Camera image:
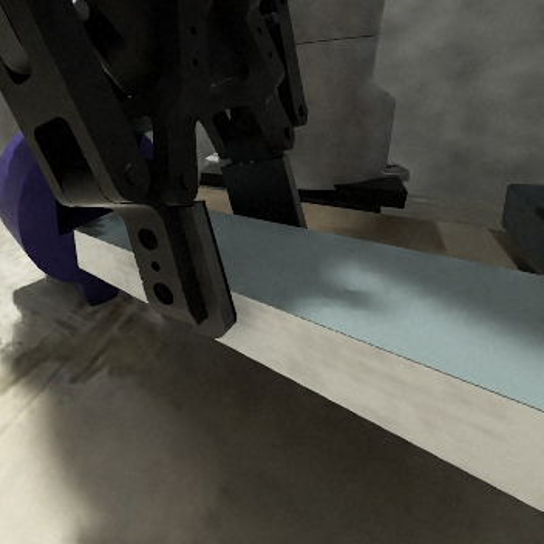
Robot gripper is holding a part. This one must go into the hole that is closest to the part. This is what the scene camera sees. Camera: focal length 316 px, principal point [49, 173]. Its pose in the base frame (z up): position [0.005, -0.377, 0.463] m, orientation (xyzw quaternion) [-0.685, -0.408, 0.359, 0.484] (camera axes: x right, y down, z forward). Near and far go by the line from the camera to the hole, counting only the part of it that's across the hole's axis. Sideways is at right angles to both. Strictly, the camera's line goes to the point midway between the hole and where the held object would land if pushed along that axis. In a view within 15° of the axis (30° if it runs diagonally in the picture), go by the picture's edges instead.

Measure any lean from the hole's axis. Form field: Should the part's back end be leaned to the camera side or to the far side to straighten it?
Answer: The back end should be leaned 7° to the camera side.
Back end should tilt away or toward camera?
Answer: toward
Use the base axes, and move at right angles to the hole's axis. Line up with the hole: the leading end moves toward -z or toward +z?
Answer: +z
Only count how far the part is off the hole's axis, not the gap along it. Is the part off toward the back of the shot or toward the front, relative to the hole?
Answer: Toward the front
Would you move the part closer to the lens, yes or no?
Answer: No
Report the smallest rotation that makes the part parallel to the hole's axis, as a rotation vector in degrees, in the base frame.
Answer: [0, 4, -12]
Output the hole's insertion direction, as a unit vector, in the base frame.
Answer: [-1.00, 0.00, 0.00]
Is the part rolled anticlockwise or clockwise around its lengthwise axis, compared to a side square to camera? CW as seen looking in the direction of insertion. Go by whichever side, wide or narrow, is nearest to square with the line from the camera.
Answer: anticlockwise
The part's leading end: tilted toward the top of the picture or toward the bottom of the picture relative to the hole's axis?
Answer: down
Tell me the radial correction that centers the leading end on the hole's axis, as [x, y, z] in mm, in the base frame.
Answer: [0.0, 7.8, 2.8]
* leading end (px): [114, 229]
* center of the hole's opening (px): [99, 205]
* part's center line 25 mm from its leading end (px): [157, 243]
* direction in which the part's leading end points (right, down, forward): [-0.58, -0.10, 0.81]
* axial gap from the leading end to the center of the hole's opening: 25.3 mm
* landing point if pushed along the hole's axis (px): [88, 212]
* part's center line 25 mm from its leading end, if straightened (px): [149, 251]
